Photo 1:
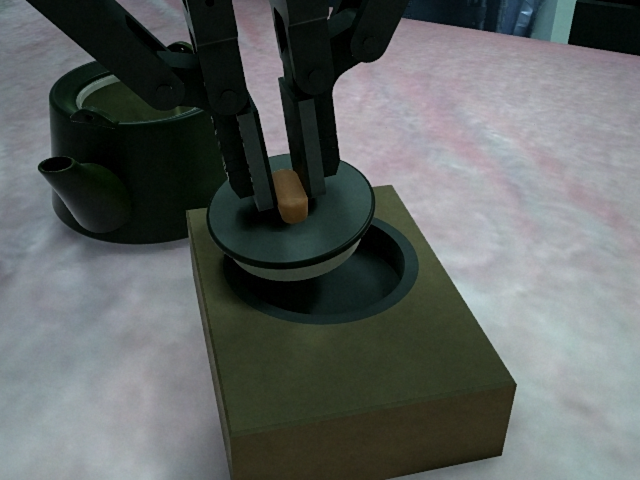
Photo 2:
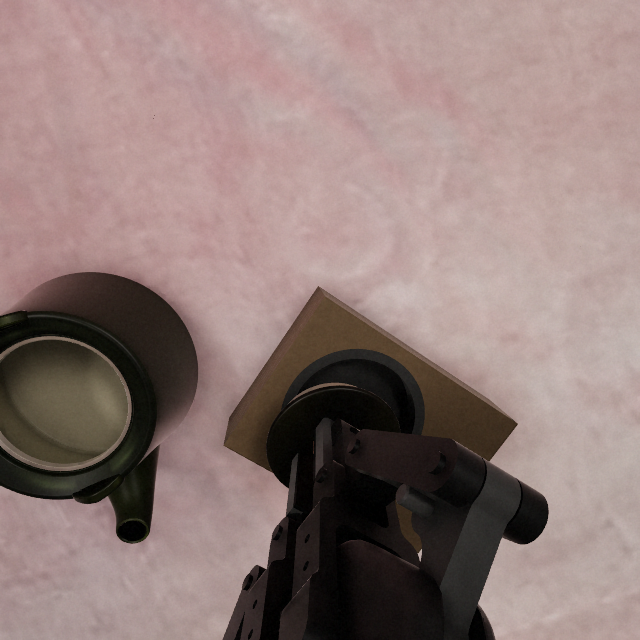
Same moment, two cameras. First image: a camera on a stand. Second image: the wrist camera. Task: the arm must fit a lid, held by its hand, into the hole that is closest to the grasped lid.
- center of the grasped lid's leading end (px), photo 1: (294, 232)
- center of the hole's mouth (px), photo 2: (353, 419)
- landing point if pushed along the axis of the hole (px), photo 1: (294, 247)
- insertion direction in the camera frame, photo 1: [-0.01, 0.82, 0.58]
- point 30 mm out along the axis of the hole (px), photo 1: (321, 187)
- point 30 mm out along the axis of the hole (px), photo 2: (365, 449)
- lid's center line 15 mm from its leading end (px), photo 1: (289, 200)
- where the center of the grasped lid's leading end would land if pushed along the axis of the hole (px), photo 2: (328, 422)
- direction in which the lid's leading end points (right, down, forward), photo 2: [-0.12, -0.39, 0.91]
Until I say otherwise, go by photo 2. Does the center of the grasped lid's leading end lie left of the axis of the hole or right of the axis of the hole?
left
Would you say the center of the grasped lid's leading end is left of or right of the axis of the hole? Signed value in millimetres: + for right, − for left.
-11.6
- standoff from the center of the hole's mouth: 6.8 mm
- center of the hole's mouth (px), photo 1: (320, 259)
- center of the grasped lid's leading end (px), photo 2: (330, 428)
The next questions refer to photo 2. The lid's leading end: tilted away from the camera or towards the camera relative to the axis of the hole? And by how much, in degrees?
10 degrees towards
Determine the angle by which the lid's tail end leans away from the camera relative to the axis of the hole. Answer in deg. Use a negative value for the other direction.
10
